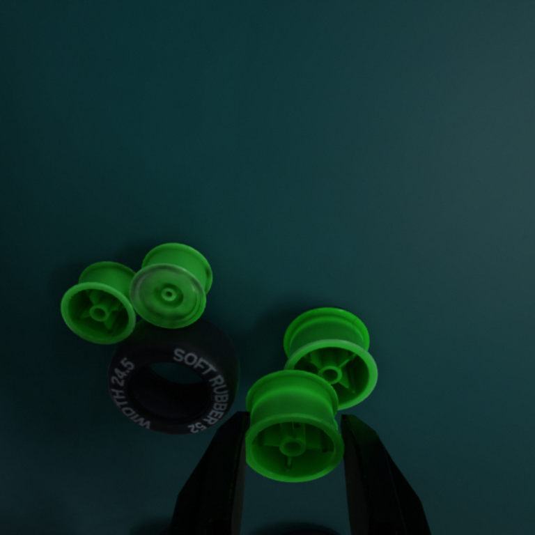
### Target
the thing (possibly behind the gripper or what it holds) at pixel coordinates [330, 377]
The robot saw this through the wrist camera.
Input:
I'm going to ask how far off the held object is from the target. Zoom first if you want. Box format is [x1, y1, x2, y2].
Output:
[140, 235, 440, 535]
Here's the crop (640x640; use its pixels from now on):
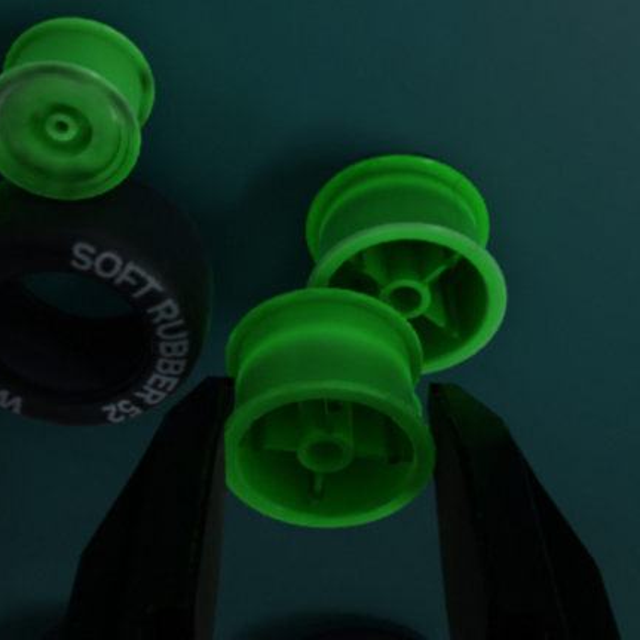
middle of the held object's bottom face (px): [323, 358]
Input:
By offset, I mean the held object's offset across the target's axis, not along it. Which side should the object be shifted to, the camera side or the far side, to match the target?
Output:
The camera side, 9.5 mm.
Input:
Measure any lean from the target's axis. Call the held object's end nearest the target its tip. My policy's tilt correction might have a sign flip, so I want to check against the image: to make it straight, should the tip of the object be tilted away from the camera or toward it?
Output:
The tip should be tilted away from the camera.
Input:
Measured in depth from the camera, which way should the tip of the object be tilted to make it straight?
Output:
Away from the camera
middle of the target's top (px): [405, 305]
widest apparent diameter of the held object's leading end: 197 px
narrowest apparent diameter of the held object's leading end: 139 px
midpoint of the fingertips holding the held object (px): [323, 385]
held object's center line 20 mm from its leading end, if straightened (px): [324, 455]
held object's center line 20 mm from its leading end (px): [325, 458]
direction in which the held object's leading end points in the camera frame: [0.03, -0.51, 0.86]
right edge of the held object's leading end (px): [422, 355]
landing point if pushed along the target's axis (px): [323, 349]
